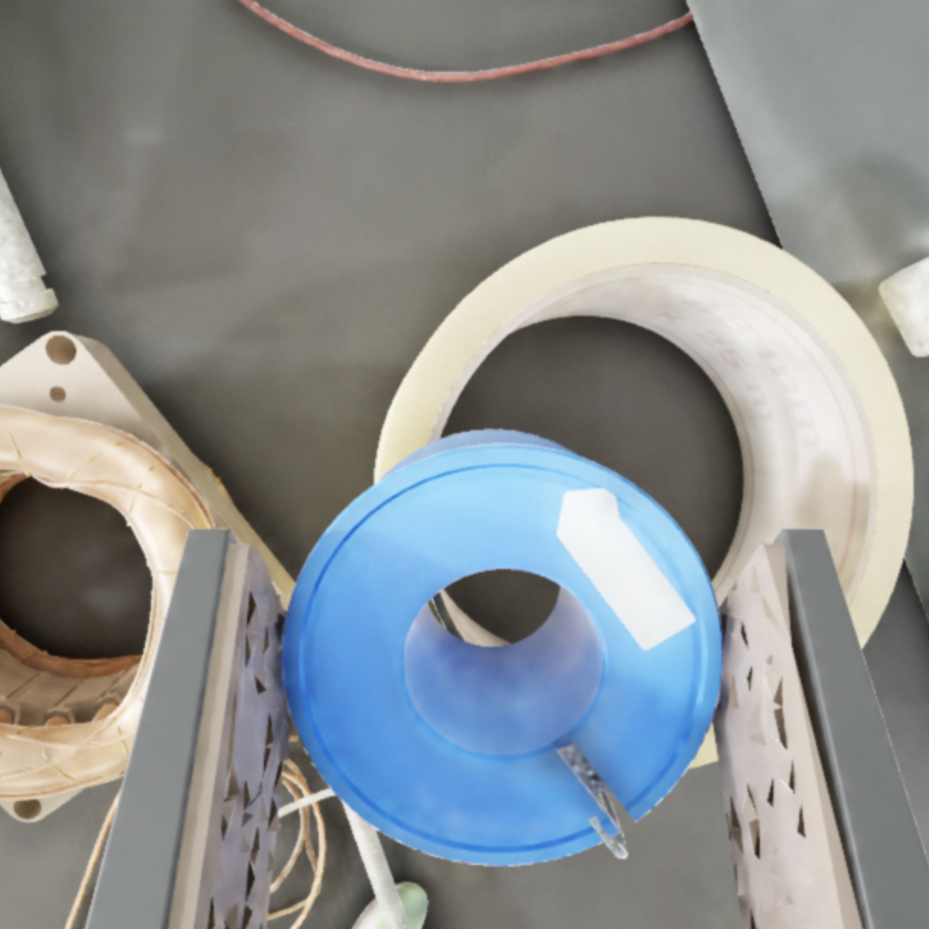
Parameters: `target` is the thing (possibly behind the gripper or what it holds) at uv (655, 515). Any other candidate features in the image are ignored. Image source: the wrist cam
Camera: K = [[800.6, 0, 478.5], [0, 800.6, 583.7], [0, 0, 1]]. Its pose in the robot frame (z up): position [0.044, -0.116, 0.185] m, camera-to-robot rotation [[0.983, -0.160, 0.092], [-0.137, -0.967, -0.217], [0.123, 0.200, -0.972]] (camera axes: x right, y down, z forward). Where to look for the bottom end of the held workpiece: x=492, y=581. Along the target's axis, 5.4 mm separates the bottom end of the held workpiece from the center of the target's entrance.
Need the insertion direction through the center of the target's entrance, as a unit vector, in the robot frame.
[0.00, 0.00, -1.00]

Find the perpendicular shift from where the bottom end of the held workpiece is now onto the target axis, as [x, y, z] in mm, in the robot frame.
[30.5, 5.7, 0.0]

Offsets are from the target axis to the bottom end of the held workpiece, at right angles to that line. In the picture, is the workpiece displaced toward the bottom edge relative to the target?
Yes

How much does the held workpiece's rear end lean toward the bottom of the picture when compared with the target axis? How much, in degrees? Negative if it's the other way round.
1.3

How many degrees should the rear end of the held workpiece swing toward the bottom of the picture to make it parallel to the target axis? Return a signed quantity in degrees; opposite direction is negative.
-1.3

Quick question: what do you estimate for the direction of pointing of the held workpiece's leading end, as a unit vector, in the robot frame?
[0.11, 0.01, -0.99]

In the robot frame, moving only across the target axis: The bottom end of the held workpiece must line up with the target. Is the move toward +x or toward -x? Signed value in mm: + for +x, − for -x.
30

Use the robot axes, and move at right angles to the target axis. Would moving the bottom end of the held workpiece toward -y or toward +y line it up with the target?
+y

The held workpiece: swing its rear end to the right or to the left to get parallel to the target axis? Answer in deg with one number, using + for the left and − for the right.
-6.4

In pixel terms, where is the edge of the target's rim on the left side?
x=425, y=519

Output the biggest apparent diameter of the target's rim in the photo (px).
464 px

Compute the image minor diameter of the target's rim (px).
432 px

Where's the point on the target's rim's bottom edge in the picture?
x=645, y=731

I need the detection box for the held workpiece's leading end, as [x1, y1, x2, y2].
[342, 429, 641, 721]

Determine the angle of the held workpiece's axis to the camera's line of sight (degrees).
12.9 degrees

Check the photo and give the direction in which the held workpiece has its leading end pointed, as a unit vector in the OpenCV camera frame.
[-0.01, -0.22, 0.97]

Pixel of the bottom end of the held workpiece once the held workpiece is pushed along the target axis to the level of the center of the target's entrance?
x=488, y=575
